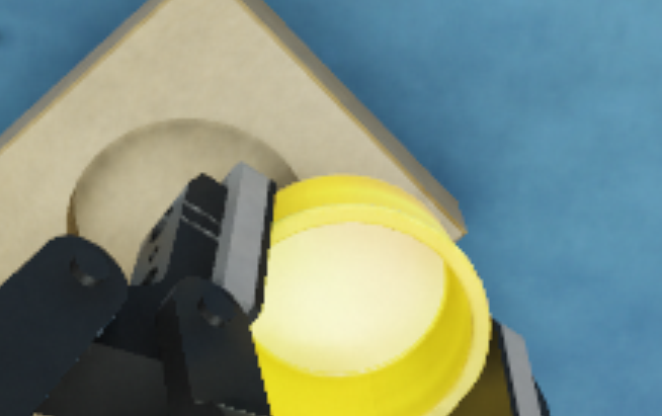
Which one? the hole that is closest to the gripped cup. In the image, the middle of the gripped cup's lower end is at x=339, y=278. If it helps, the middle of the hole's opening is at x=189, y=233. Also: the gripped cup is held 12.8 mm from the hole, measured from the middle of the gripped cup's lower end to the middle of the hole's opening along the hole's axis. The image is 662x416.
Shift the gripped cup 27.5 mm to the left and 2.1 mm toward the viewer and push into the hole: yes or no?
Yes. It's already straight, so go ahead.
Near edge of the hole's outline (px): x=188, y=118
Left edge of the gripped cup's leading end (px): x=222, y=278
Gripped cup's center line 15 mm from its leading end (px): x=345, y=324
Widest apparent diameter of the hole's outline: 248 px
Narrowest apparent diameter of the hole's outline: 222 px
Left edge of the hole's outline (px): x=65, y=232
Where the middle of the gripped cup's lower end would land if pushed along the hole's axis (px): x=335, y=243
